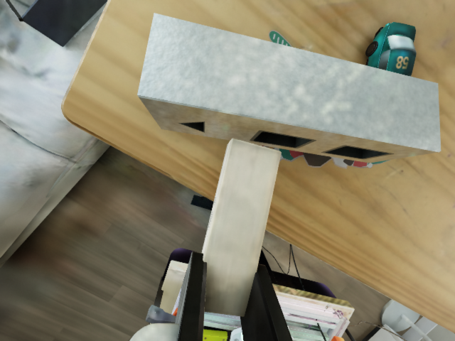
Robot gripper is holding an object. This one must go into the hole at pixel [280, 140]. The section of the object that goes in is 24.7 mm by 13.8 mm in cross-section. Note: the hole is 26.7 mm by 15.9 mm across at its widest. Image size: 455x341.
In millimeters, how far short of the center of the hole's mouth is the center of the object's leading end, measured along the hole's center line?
7.7 mm
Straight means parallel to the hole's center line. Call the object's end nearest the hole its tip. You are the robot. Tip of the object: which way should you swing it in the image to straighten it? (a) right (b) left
b
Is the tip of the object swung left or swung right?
It's swung right.
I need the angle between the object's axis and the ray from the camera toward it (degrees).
76 degrees
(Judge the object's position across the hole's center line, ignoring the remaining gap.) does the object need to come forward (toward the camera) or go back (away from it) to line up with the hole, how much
back, 10.1 mm
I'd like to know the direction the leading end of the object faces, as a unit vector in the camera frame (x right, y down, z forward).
[0.23, -0.97, 0.08]
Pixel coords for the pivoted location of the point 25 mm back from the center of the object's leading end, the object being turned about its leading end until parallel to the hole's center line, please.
(247, 197)
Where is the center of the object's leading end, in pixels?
(253, 147)
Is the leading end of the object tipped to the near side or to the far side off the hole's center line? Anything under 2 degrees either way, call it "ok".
ok
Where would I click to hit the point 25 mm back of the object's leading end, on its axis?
(242, 196)
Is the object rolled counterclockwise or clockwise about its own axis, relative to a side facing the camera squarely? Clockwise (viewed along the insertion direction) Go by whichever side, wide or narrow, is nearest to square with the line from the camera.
clockwise
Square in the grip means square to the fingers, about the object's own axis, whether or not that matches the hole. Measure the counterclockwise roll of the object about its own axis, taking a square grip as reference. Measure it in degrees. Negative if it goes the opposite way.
2
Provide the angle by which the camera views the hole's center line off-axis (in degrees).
71 degrees
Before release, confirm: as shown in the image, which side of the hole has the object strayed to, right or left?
Left
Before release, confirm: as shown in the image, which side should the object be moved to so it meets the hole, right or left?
Right
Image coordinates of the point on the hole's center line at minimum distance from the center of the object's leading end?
(279, 154)
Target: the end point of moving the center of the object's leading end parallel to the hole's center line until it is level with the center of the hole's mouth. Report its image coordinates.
(254, 132)
